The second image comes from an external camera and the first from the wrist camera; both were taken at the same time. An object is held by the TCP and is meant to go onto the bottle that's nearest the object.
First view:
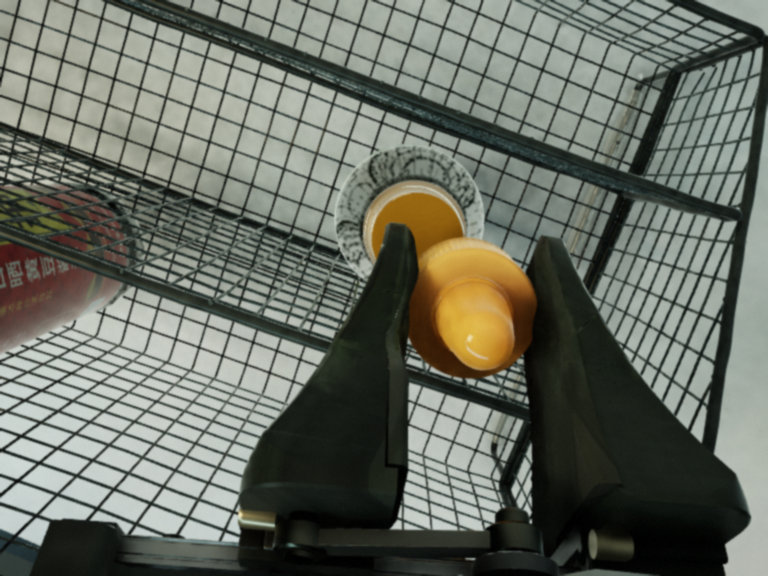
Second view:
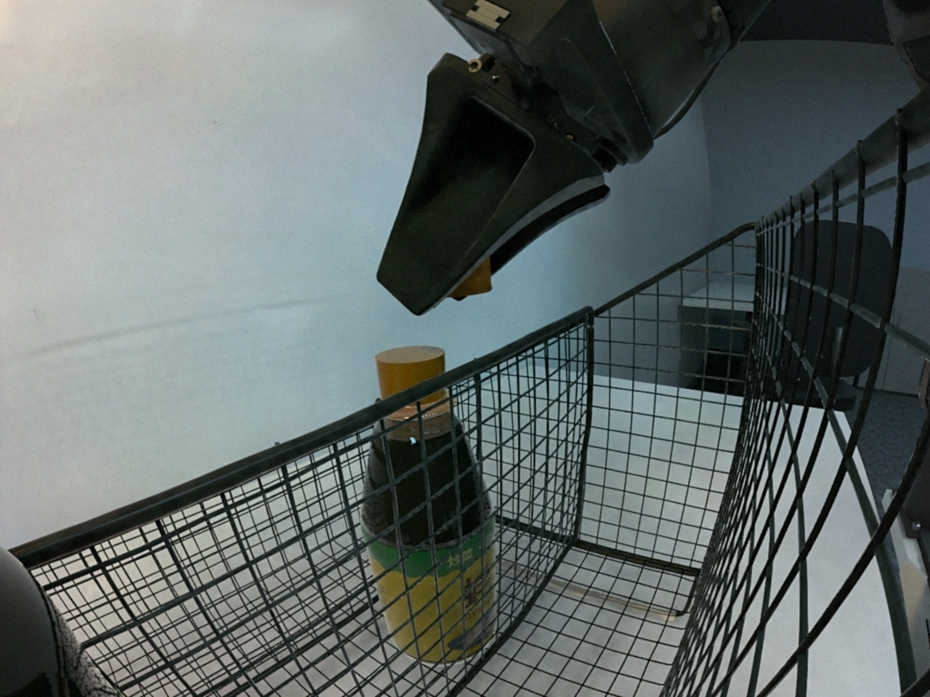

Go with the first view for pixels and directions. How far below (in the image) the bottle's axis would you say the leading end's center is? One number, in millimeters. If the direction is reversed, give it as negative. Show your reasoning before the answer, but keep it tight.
Leading end at (463, 299), bottle at (417, 239)
Gap along the axis ≈ 20.3 mm
Pushed straight on, it lands at (455, 285)
Its miss has a component of 46.4 px down in the image
Scale that way ≈ 3.59 px/mm
Offset = 46.4 / 3.59 = 12.9 mm
So: +12.9
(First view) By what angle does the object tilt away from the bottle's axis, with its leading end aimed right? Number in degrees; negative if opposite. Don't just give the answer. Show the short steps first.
Leading end at (463, 299)
30 mm back along its center line: (476, 326)
If it were straight, that would be at (480, 326)
The difference has a component of 3.4 px left
At about 4.88 px/mm, that's 3.4 / 4.88 = 0.7 mm
Its rear end leans asin(0.7 / 30) = 1° that way, so its leading end points right
So: +1
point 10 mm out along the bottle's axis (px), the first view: (419, 242)
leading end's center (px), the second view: (449, 292)
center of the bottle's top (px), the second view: (409, 353)
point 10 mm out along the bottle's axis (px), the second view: (407, 326)
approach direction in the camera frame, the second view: [0.06, 0.97, 0.23]
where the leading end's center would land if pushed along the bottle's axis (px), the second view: (453, 347)
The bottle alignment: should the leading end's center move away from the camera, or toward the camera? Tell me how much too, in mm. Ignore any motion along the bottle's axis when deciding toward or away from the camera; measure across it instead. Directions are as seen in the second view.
toward, 5.3 mm
